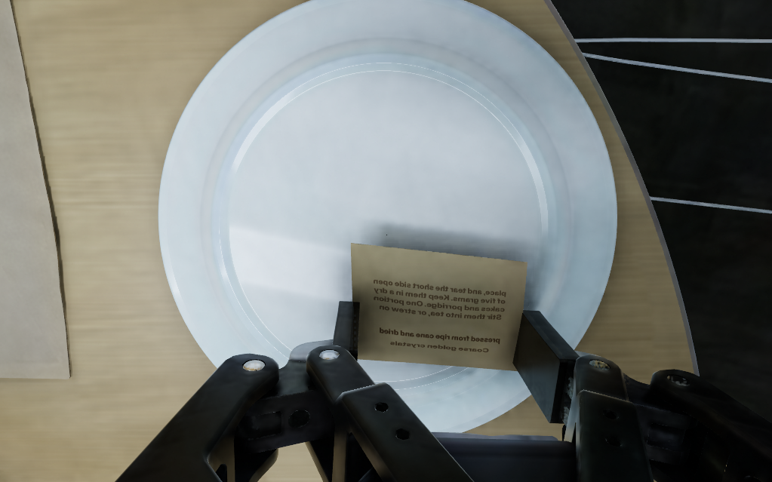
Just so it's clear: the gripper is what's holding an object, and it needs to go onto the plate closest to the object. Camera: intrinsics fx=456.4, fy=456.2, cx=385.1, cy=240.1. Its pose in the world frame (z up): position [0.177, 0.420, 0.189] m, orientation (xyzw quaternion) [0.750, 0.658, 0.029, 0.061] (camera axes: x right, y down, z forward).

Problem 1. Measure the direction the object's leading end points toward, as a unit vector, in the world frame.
[-0.25, -0.01, -0.97]
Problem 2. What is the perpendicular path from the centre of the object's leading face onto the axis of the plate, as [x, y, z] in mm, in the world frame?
[-27.6, -16.0, 0.0]
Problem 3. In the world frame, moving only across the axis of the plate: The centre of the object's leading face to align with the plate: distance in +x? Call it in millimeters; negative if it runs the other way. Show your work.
Move right ≈ -19.5 mm, along [0.13, 0.99, 0.00]
Move down in the image ≈ -25.3 mm, along [0.99, -0.13, 0.00]
x: -19.5 × 0.13 + -25.3 × 0.99 = -27.6 mm
So: -27.6
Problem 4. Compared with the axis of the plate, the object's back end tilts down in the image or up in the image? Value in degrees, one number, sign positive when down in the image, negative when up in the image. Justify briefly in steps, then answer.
Leading end at [434, 308]
10 mm back along its center line: [437, 323]
If it were straight, that would be at [436, 317]
The difference has a component of 7.0 px down in the image
At about 2.86 px/mm, that's 7.0 / 2.86 = 2.4 mm
Its back end leans asin(2.4 / 10) = 14° that way, so its leading end points up in the image
So: 14
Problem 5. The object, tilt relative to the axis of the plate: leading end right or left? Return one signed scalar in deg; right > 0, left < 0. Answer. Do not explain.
-2
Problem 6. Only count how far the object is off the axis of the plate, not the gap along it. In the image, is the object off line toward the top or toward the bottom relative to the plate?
Toward the bottom
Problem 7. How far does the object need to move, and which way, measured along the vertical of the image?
25.3 mm toward the top
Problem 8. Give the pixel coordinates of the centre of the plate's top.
[382, 233]
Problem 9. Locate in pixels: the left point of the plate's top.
[206, 232]
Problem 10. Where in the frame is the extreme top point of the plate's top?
[382, 47]
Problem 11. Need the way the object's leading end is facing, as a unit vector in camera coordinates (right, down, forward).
[-0.01, -0.37, 0.93]
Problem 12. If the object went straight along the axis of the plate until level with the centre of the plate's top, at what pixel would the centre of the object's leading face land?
[431, 296]
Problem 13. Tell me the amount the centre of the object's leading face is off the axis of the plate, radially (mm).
31.9 mm
